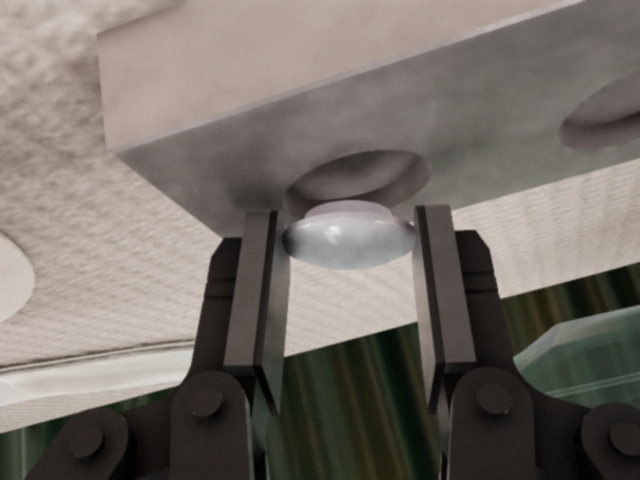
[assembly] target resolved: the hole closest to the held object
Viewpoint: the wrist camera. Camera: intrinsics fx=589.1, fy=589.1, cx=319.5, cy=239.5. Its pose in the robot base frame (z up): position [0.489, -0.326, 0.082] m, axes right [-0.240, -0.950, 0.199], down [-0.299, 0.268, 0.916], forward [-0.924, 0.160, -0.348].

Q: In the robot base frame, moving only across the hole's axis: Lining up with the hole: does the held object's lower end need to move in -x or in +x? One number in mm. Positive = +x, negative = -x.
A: -4.2

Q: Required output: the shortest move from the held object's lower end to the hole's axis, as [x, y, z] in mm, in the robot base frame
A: [-4.2, -3.2, 0.0]

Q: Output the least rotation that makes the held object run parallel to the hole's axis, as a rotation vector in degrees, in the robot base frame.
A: [10, -3, 0]

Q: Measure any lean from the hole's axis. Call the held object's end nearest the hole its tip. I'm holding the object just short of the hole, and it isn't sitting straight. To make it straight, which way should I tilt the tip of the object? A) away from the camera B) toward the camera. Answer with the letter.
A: B

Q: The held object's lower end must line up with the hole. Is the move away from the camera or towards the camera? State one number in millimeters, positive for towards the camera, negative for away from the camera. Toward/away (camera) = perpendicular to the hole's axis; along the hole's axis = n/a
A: -3.9

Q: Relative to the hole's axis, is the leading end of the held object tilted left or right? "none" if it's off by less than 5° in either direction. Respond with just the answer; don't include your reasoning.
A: Right

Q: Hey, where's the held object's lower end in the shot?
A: (348, 218)

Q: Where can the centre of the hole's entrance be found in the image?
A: (357, 189)

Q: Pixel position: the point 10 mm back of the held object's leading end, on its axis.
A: (349, 261)

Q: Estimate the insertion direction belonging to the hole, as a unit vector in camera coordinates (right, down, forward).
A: [-0.20, -0.92, 0.35]

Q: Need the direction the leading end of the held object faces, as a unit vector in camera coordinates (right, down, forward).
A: [-0.01, -0.93, 0.36]

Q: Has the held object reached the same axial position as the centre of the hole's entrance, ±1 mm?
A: No

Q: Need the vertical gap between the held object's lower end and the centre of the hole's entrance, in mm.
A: 7.9 mm

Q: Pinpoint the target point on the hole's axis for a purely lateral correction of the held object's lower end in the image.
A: (365, 220)

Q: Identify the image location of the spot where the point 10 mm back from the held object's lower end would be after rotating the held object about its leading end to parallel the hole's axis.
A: (358, 260)

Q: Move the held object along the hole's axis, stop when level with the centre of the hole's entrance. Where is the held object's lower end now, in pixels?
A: (340, 186)

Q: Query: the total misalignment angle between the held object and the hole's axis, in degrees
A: 11°
